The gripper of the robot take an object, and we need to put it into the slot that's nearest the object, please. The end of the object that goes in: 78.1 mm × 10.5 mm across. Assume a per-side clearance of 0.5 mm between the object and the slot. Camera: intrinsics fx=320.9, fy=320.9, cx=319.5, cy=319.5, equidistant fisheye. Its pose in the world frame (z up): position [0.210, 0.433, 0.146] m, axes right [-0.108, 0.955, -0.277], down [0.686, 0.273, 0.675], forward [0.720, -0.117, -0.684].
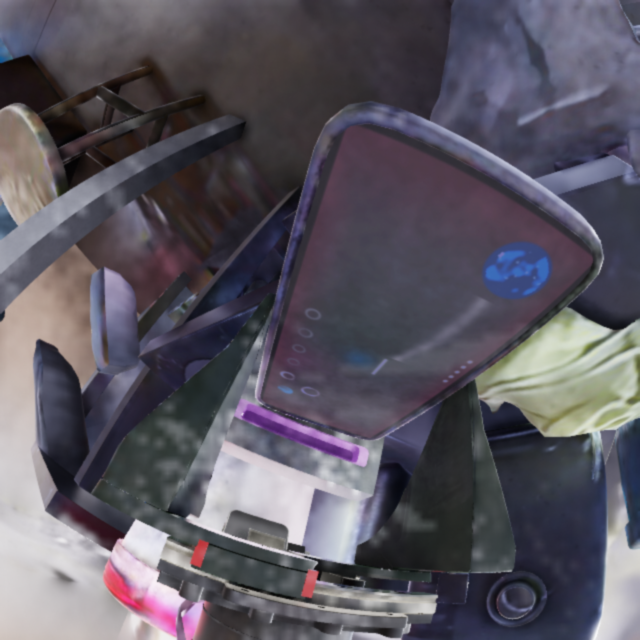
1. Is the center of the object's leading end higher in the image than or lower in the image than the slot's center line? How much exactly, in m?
higher, 0.0072 m

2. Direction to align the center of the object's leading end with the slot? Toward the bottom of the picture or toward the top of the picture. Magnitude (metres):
down, 0.0072 m

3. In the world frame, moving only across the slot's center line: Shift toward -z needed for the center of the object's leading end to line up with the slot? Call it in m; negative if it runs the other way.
-0.0084

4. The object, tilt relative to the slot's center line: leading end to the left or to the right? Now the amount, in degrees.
right, 3°

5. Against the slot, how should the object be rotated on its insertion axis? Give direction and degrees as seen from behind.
Clockwise 2°

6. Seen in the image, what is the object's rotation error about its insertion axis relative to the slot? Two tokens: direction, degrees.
anticlockwise 2

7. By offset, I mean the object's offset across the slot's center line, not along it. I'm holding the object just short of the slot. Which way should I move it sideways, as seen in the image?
Left.

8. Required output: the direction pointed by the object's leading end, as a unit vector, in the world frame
[0.98, -0.18, -0.10]

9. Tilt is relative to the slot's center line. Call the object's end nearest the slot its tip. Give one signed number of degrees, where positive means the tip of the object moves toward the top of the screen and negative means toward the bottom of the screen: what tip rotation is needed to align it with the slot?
-5

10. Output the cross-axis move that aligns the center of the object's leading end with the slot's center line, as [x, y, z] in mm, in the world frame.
[-0.6, -2.8, 8.4]

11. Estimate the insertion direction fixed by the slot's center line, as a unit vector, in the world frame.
[0.98, -0.21, 0.00]
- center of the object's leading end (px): (316,417)
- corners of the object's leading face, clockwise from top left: (268,392), (366,426), (363,440), (263,406)
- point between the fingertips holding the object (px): (366,351)
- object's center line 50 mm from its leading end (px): (341,387)
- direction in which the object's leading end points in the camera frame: [-0.25, 0.55, 0.80]
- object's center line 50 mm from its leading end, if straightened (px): (347,379)
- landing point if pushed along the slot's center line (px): (310,424)
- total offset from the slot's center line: 0.0088 m
